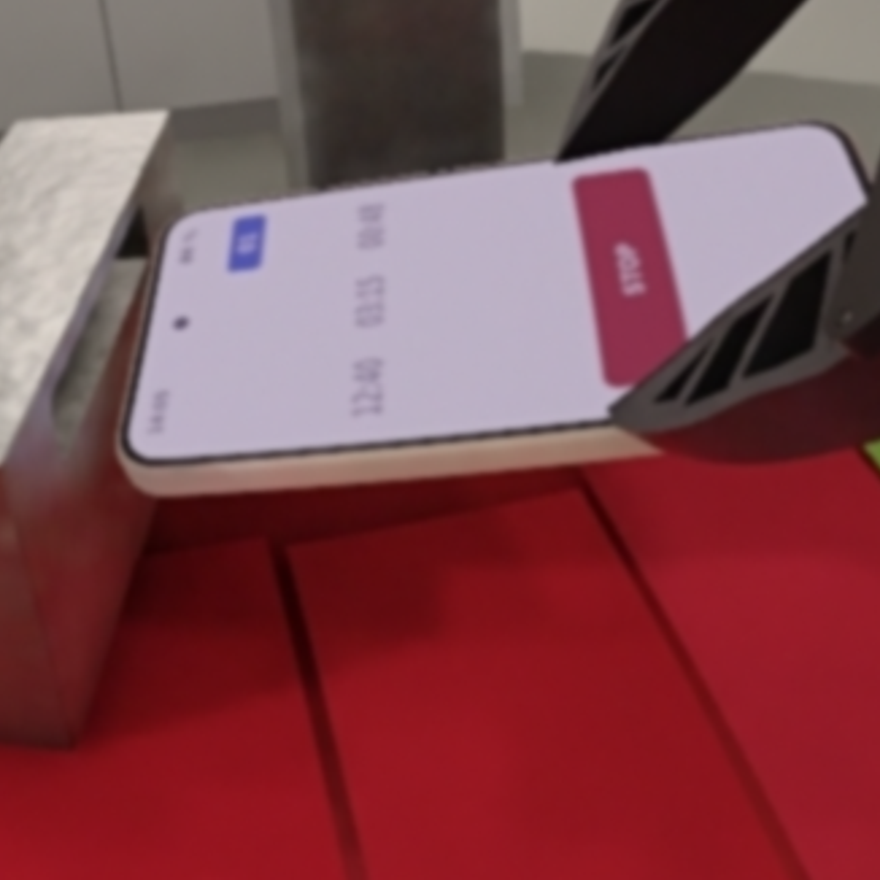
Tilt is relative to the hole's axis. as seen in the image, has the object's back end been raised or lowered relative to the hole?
it's been raised.
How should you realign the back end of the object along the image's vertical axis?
Tilt it down
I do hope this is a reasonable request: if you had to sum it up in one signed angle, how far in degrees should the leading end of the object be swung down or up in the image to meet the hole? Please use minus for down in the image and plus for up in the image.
+5°
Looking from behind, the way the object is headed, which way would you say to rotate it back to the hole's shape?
Clockwise.
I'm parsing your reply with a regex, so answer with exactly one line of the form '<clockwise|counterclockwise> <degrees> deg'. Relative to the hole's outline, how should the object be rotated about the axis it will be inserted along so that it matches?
clockwise 16 deg
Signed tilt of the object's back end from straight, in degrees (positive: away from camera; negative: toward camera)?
-6°
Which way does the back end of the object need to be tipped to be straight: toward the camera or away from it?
The back end needs to be tipped away from the camera.
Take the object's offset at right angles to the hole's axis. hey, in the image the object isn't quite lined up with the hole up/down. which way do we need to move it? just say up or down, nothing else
up
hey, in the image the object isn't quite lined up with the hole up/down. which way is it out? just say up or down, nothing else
down
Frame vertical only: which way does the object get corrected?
Toward the top
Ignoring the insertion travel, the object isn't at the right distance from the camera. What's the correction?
Bring it closer to the camera.
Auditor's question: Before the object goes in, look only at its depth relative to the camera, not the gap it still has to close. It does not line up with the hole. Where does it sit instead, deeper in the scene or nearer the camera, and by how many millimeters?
Deeper in the scene, 15 mm
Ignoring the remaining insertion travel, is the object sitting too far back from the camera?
Yes.
